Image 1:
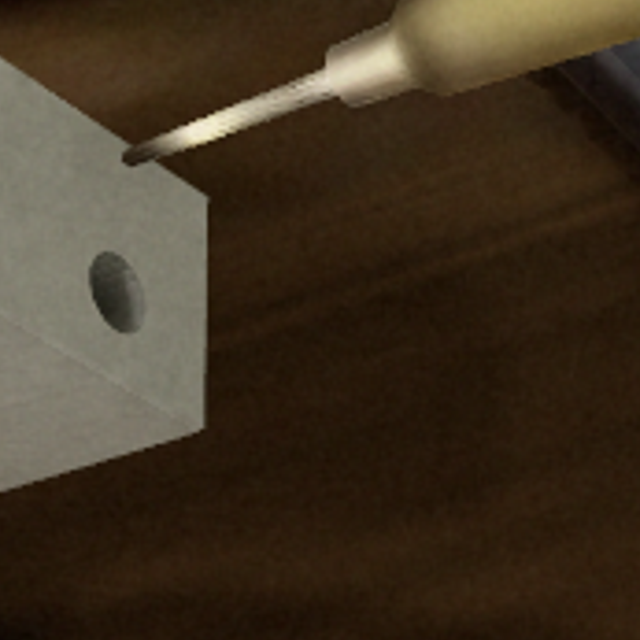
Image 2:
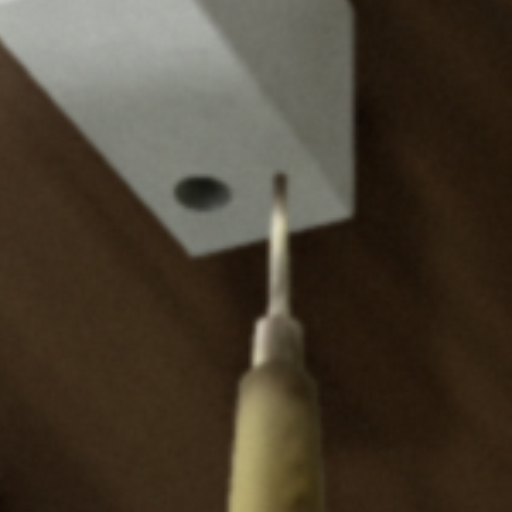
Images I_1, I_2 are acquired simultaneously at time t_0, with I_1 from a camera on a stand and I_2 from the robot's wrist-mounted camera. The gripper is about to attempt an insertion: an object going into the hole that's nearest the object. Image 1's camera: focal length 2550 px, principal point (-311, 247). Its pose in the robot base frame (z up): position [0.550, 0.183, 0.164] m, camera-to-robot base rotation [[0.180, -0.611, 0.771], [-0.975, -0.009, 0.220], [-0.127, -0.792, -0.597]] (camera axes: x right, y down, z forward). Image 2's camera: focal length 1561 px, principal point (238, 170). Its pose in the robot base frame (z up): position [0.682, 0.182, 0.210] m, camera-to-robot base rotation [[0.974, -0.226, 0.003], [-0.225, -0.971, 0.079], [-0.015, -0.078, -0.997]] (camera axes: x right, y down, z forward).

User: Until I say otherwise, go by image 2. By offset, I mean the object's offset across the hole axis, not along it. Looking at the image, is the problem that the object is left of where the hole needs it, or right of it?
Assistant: It's right of it.

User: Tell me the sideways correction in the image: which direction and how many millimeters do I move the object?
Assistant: Left, 7.2 mm

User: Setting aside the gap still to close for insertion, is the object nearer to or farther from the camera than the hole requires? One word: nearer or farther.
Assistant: nearer

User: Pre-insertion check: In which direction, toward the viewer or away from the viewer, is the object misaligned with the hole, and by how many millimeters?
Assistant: Toward the viewer, 5.3 mm

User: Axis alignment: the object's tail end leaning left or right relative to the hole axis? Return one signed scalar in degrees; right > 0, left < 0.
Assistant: 1.3

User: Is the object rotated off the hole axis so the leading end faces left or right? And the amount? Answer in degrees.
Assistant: Left, 1.3°

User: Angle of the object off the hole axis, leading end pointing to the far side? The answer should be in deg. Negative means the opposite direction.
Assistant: -1.5

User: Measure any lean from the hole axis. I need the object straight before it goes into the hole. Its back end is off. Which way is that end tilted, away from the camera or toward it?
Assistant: Away from the camera.
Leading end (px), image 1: (120, 161)
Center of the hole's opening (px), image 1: (118, 293)
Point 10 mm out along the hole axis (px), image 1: (247, 246)
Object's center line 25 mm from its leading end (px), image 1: (468, 29)
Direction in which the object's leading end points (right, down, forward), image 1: [-0.70, 0.29, 0.65]
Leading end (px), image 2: (280, 171)
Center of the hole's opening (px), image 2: (202, 194)
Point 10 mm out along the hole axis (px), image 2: (196, 281)
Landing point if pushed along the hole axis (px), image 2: (280, 163)
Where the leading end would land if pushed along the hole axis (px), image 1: (109, 166)

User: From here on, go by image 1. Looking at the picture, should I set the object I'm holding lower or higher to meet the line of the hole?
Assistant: lower
